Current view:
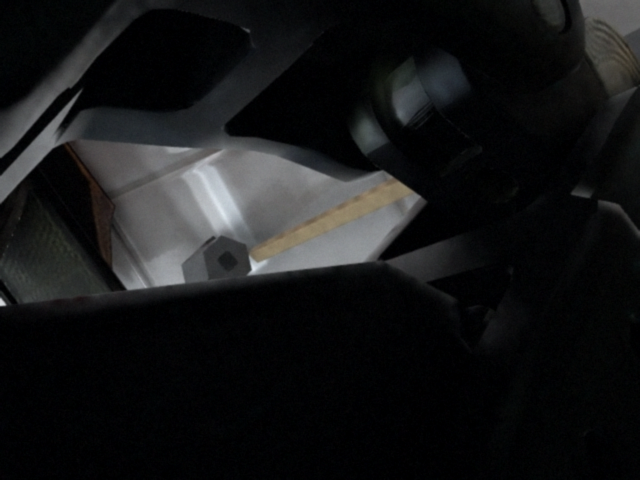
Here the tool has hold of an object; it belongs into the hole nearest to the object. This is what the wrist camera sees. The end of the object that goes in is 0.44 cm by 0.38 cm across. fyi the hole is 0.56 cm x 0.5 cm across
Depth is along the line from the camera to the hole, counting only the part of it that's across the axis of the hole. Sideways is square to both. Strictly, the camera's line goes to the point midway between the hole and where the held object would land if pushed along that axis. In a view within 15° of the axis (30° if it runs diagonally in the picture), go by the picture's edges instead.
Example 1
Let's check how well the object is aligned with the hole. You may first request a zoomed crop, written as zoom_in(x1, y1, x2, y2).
zoom_in(210, 210, 320, 320)
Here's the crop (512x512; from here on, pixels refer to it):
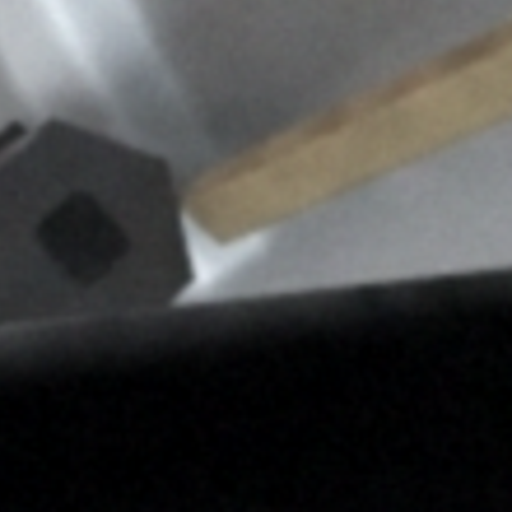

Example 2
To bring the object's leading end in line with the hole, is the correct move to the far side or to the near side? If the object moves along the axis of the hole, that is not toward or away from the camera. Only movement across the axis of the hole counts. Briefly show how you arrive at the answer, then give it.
Leading end at (214, 208), hole at (83, 238)
Gap along the axis ≈ 1.8 mm
Pushed straight in, it lands at (205, 212)
Its miss has a component of 121.5 px to the far side
Scale that way ≈ 13.67 px/mm
Offset = 121.5 / 13.67 = 8.9 mm
=> Near side

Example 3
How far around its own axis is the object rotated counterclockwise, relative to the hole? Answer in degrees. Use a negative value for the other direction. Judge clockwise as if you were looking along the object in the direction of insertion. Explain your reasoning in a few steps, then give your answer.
Across its leading end, its midline runs from (191, 187) to (237, 229)
Matched to the hole, that would run from (194, 184) to (235, 233)
So it's rolled about 9° counterclockwise
=> 9

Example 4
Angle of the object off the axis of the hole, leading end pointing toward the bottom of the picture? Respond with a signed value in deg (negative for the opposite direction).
0

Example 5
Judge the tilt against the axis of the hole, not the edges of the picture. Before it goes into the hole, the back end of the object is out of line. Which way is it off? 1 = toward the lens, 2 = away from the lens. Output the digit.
2

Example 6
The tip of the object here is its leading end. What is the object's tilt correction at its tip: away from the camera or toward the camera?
The tip needs 9° away from the camera.
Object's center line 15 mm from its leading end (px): (328, 155)
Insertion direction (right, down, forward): [-0.45, 0.19, 0.87]
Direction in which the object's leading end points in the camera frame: [-0.57, 0.25, 0.78]
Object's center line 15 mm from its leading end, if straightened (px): (299, 169)
